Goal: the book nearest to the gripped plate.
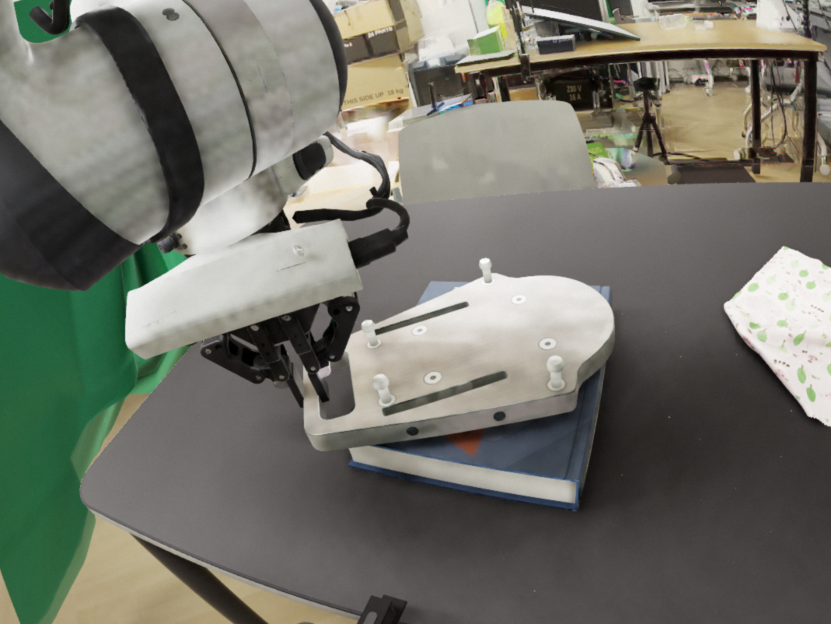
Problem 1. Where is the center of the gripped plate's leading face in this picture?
[462, 362]
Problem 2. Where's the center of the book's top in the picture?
[477, 355]
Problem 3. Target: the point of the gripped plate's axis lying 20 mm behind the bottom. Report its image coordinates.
[459, 344]
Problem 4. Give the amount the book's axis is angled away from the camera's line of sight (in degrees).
49.5
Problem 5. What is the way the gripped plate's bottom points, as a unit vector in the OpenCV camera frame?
[0.31, 0.81, 0.49]
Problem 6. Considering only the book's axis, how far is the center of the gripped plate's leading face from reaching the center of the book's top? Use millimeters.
10 mm
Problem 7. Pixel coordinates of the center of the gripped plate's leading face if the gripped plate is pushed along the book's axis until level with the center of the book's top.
[464, 370]
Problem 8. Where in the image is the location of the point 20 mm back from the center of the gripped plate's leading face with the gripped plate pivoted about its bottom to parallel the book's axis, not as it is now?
[459, 345]
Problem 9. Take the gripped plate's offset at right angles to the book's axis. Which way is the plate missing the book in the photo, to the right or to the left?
It's missing it to the left.
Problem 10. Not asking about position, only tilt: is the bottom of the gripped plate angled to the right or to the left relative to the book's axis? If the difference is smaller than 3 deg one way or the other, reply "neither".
neither
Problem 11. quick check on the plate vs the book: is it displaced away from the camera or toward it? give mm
toward the camera, 17 mm
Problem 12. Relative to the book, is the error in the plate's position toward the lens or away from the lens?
Toward the lens
